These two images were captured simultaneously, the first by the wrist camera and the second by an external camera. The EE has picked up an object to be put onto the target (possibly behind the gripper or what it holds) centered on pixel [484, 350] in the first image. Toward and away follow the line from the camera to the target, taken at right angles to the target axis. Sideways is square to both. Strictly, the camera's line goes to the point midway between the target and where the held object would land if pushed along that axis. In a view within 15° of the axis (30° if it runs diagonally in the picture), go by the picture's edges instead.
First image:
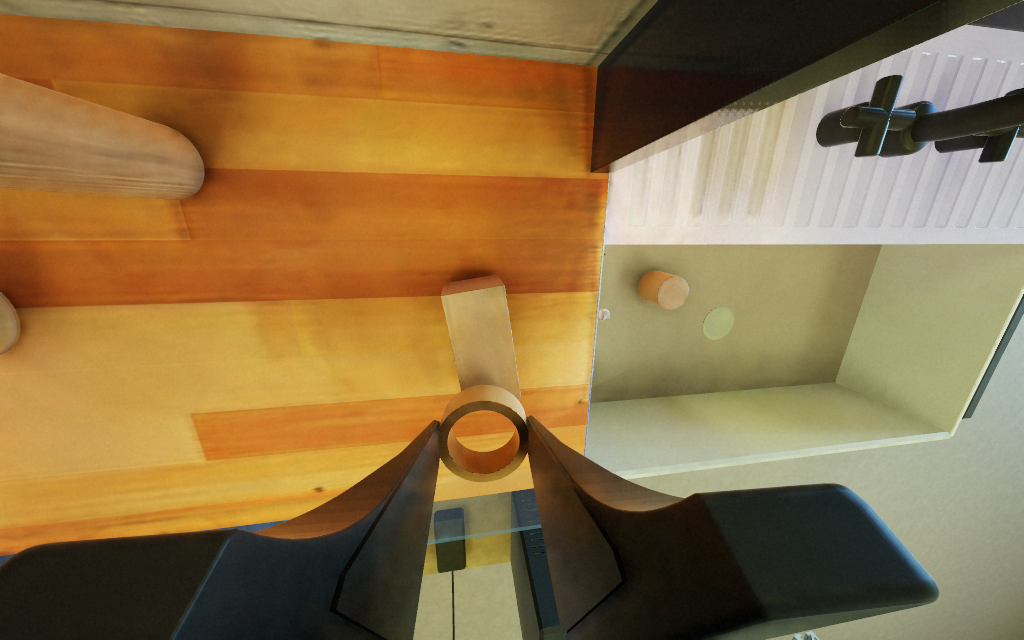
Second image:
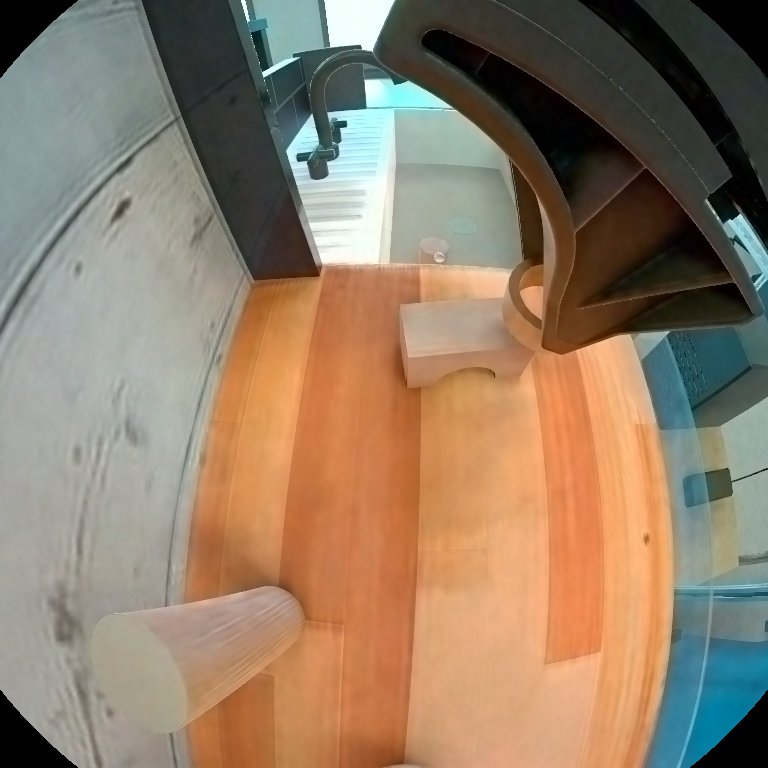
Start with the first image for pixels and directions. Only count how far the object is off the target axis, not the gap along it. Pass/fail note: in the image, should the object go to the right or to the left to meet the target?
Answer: To the right
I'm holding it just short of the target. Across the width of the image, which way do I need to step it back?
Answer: To the right.
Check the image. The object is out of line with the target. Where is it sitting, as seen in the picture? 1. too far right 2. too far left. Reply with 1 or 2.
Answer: 2
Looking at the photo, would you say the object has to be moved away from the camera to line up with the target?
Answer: No
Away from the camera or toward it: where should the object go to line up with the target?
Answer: Toward it
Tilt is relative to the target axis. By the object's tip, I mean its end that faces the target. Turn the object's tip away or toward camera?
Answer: toward
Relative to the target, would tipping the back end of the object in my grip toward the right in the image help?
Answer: Yes
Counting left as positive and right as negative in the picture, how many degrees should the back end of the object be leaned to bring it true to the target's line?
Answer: -5°
